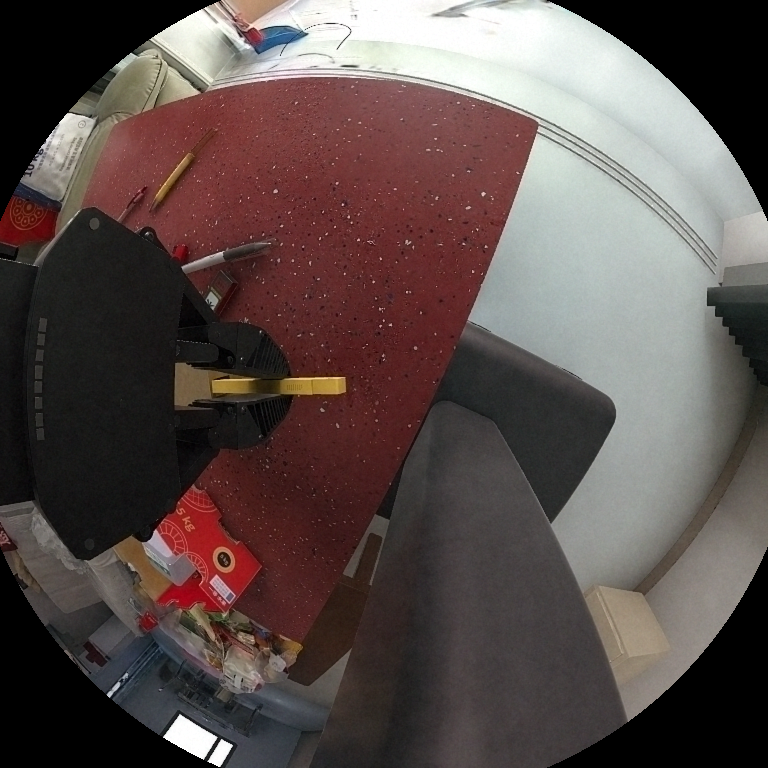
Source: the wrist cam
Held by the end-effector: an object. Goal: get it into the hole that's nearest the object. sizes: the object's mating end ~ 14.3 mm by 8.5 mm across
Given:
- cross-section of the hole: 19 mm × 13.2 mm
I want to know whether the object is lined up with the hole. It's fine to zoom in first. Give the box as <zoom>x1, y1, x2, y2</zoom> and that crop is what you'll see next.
<zoom>190, 330, 300, 440</zoom>
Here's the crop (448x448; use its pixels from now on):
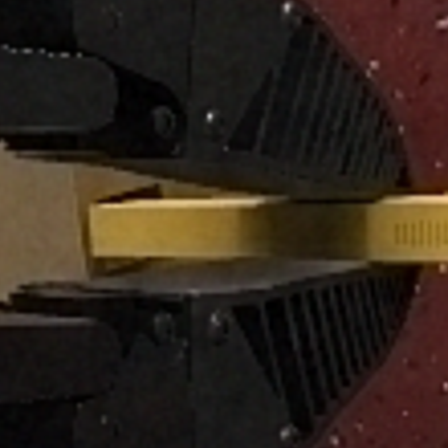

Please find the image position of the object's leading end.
(116,227)

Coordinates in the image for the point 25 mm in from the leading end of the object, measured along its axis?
(209,227)

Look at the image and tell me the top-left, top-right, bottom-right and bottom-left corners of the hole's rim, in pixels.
(95,200), (160,182), (169,249), (106,271)

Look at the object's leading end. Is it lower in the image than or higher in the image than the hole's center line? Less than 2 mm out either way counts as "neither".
neither

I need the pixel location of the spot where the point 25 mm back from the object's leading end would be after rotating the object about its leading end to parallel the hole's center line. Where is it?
(218,224)

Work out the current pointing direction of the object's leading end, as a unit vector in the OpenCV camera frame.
[-0.96, 0.00, 0.28]

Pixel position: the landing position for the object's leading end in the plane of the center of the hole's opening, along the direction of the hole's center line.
(111,227)

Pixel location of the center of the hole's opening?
(133,226)

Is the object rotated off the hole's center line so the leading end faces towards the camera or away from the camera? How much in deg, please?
6 degrees away

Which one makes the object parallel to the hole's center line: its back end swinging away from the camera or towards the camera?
Away

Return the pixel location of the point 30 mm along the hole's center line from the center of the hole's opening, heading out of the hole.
(256,222)

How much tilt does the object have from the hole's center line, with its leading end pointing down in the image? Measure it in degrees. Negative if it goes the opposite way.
-1

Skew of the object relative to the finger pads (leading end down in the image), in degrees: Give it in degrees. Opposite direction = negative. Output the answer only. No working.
0

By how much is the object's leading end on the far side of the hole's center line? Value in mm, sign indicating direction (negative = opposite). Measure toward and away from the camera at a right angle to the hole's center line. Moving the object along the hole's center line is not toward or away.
-6.3

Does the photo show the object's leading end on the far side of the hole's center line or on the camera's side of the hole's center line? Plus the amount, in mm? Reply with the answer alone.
6.3 mm to the camera's side

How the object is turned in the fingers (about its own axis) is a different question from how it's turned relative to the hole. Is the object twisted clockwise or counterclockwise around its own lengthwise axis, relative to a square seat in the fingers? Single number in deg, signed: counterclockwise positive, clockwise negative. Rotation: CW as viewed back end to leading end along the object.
7

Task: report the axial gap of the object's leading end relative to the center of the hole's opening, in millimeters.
1.4
